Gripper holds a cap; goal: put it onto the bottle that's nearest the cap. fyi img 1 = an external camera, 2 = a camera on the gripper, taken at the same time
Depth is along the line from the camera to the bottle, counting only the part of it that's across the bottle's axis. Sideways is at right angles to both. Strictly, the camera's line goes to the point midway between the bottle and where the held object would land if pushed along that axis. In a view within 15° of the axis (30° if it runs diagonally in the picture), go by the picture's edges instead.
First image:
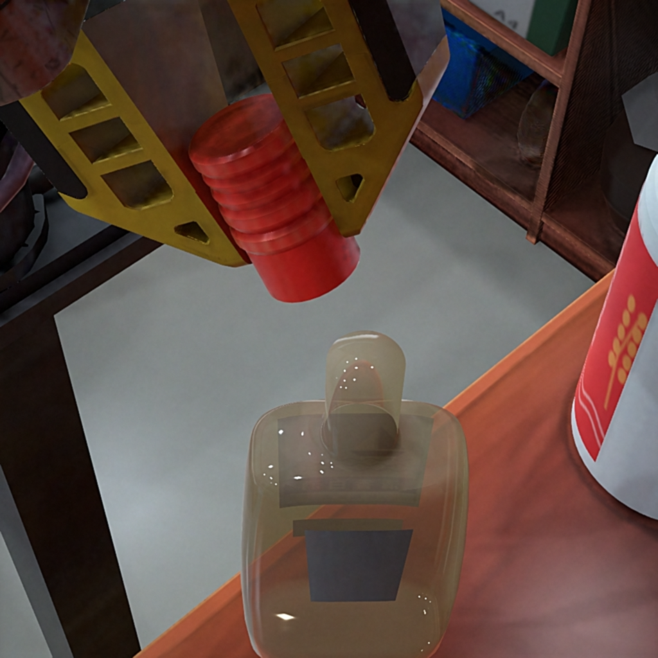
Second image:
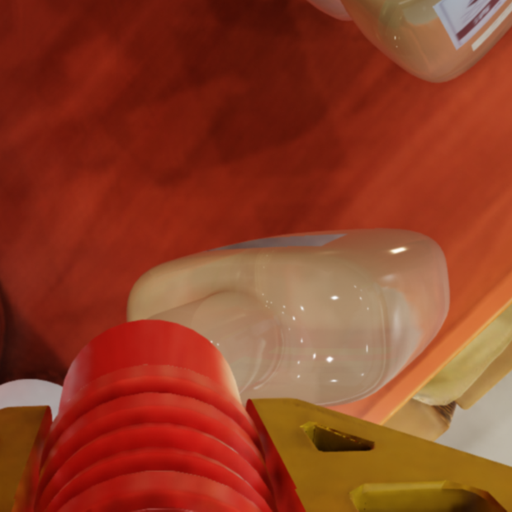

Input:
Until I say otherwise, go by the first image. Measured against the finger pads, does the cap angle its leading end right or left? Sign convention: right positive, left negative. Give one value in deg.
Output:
0
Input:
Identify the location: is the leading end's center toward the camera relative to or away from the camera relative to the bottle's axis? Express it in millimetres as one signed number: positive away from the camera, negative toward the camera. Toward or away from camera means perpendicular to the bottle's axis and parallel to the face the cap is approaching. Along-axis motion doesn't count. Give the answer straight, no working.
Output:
-4
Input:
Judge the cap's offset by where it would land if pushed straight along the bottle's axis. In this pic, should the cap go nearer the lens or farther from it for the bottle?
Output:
Farther
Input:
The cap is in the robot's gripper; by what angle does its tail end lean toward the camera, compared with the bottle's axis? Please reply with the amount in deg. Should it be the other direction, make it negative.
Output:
-15
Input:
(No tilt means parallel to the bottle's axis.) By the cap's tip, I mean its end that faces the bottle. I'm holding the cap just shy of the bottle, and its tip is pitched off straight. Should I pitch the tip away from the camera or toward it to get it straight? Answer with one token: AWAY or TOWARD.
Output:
AWAY
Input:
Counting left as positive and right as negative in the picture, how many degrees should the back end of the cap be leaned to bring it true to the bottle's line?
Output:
-25°
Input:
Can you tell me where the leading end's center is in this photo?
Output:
[314, 270]
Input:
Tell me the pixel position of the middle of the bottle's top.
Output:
[366, 362]
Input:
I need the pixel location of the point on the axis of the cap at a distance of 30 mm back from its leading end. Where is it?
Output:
[253, 152]
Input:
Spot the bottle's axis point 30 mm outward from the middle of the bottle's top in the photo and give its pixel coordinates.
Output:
[372, 281]
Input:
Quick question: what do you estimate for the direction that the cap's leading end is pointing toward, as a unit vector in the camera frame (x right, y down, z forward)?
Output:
[0.38, 0.73, 0.57]
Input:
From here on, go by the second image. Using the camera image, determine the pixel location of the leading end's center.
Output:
[149, 401]
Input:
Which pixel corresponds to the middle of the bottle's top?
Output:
[175, 367]
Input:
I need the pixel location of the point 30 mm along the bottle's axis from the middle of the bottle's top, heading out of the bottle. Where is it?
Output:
[89, 411]
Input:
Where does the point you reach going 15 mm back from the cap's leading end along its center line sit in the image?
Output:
[153, 473]
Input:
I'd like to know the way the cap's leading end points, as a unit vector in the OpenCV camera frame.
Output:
[0.00, -0.14, 0.99]
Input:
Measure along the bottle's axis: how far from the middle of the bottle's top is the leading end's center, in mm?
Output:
38 mm
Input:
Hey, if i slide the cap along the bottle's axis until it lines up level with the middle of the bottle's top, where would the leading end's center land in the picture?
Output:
[246, 347]
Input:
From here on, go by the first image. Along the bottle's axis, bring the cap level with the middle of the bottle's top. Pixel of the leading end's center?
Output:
[312, 374]
